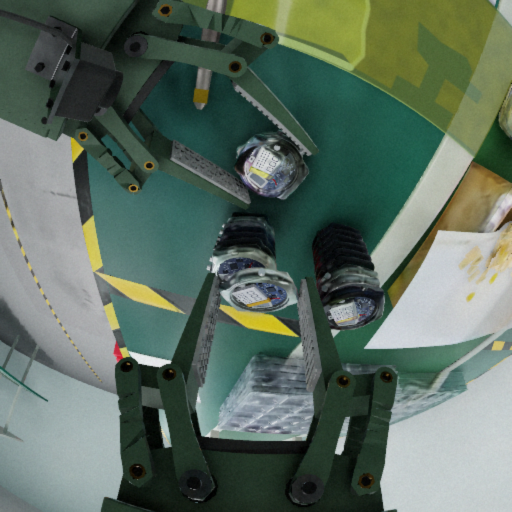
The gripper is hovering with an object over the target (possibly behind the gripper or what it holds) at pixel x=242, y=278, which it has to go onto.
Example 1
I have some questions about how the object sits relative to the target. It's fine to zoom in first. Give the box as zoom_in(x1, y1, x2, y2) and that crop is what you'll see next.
zoom_in(190, 170, 360, 340)
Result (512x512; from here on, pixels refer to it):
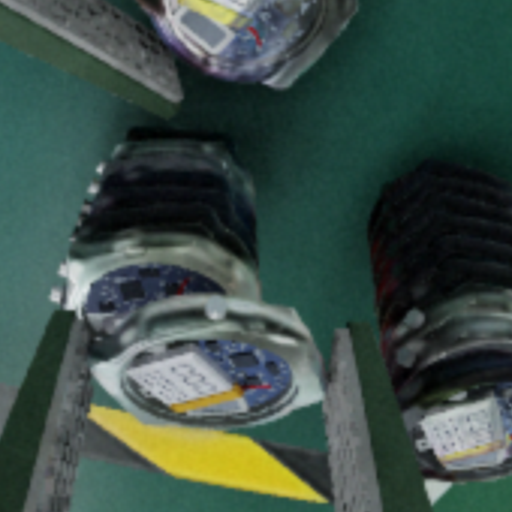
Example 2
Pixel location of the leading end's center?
(210, 348)
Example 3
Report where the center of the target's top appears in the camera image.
(158, 326)
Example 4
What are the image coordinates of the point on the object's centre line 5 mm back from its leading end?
(210, 368)
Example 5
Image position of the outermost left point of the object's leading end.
(111, 342)
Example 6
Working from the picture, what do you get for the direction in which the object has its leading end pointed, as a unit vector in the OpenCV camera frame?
[0.04, -0.78, 0.62]
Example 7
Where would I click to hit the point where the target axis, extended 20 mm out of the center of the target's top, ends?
(149, 398)
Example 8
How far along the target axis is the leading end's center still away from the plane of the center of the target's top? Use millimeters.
5.5 mm
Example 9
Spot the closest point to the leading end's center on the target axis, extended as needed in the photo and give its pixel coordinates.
(155, 345)
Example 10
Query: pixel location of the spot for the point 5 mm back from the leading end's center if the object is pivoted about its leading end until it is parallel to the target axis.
(209, 366)
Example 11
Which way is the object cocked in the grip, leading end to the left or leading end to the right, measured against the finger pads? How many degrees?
0°
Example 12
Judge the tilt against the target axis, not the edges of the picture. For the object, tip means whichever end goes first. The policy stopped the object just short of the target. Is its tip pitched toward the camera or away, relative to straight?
Its tip is pitched toward the camera.
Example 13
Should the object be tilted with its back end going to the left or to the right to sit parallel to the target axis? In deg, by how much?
2° left
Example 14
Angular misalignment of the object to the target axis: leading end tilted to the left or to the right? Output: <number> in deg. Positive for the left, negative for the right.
2
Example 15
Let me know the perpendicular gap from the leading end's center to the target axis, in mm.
11.9
